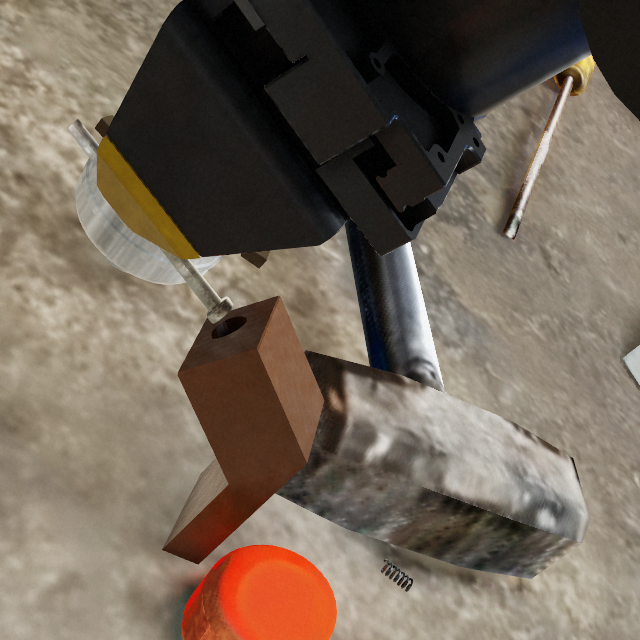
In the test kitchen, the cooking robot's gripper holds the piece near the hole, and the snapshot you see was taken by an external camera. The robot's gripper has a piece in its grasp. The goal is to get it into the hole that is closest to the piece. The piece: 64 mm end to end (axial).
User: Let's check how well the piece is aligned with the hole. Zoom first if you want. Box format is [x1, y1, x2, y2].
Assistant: [120, 240, 260, 380]
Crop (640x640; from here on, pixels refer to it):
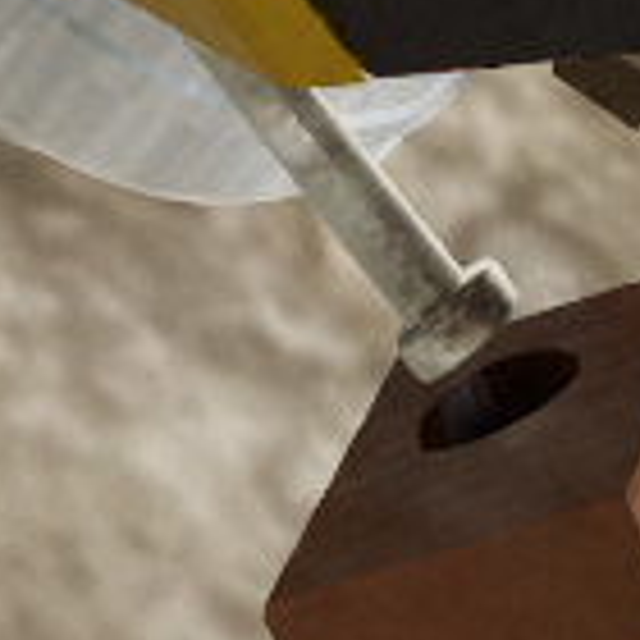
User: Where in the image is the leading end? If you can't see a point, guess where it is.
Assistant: x=473, y=336
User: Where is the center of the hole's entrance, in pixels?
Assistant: x=498, y=396
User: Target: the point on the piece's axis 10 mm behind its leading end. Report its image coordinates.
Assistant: x=371, y=206
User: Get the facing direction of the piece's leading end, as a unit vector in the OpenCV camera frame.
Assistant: [0.59, 0.77, 0.27]
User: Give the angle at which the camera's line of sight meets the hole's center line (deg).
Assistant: 72
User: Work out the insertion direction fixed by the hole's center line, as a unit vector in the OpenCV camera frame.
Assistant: [0.36, 0.87, 0.34]
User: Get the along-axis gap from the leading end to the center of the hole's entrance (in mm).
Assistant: 4.1
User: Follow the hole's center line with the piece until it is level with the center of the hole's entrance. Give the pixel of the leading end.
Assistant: x=500, y=396
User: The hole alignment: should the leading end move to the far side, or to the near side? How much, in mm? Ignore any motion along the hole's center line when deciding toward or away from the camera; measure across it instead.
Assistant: 0.1 mm to the far side
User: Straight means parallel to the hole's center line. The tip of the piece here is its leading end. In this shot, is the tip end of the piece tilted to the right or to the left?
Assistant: It's tilted to the right.
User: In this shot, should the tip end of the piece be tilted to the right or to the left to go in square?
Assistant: It should be tilted to the left.
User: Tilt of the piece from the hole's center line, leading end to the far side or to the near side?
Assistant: Near side
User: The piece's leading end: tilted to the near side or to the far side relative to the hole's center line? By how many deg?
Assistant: 5° to the near side
